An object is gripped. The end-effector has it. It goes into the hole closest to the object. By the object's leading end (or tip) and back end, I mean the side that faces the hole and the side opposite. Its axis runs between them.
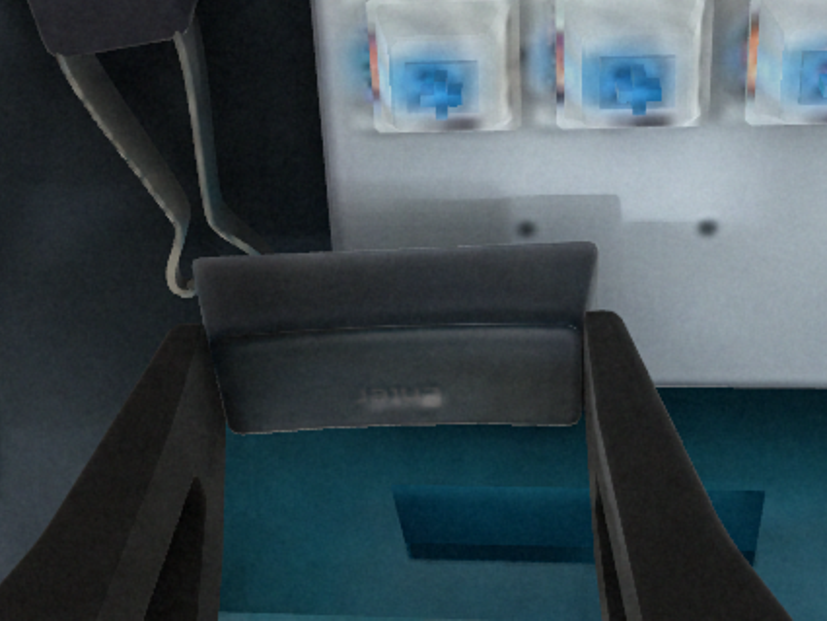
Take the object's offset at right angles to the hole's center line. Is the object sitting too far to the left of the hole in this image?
Yes
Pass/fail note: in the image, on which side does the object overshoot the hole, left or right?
Left
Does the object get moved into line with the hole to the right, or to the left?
right
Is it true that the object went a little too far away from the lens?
No
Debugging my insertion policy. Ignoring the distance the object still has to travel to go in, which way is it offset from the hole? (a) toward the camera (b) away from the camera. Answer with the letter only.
a
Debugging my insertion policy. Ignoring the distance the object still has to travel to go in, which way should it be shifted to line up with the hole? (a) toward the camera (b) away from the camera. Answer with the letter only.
b
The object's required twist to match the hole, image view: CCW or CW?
CW
